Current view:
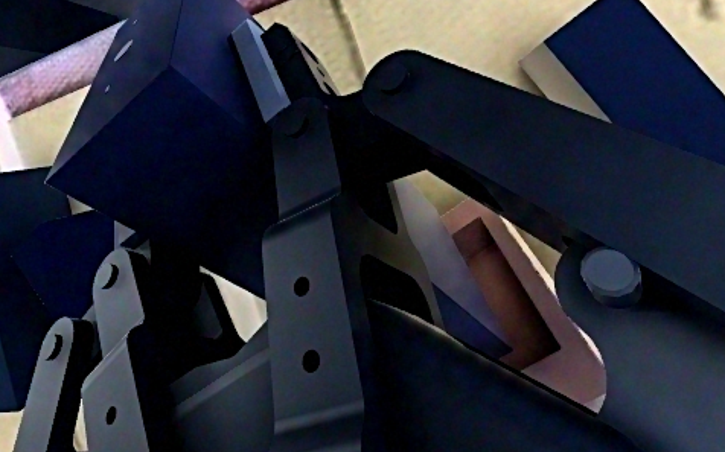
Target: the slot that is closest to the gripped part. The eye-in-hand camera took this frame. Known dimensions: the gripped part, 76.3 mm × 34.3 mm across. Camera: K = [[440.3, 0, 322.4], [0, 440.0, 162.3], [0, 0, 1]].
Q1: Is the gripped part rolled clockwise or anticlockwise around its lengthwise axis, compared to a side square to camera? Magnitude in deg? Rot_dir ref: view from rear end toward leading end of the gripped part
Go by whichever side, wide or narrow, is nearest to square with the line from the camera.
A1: 24° clockwise
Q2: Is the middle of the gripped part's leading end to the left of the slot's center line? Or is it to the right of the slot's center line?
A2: left
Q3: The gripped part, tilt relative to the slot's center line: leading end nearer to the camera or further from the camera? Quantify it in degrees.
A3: 15° further
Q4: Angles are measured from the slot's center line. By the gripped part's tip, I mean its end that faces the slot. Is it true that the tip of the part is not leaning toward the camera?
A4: Yes
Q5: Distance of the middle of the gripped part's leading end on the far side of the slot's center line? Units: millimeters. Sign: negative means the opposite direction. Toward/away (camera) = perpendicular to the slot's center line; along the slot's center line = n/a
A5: 7.2
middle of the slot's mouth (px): (472, 293)
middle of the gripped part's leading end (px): (434, 287)
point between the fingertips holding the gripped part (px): (211, 112)
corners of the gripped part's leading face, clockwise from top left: (379, 243), (434, 206), (514, 351), (434, 392)
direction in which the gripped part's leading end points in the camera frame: [0.61, 0.55, 0.57]
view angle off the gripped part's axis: 34°
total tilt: 15°
